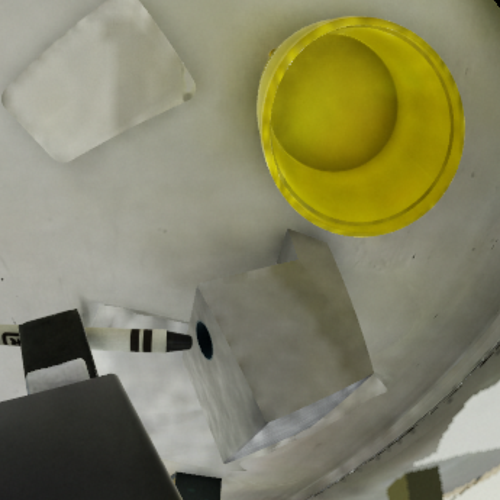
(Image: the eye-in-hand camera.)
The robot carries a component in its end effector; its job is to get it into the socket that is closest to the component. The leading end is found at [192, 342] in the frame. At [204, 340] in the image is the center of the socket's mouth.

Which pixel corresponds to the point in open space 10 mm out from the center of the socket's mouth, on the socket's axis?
[175, 348]
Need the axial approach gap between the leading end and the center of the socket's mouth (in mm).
2.5
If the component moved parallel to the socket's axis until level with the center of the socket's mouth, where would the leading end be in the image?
[198, 340]
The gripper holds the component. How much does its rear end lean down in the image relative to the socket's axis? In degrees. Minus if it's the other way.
-18
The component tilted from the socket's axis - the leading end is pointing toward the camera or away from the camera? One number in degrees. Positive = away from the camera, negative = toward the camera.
-13
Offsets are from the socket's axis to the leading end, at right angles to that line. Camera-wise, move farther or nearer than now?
Nearer
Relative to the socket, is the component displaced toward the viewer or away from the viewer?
Away from the viewer
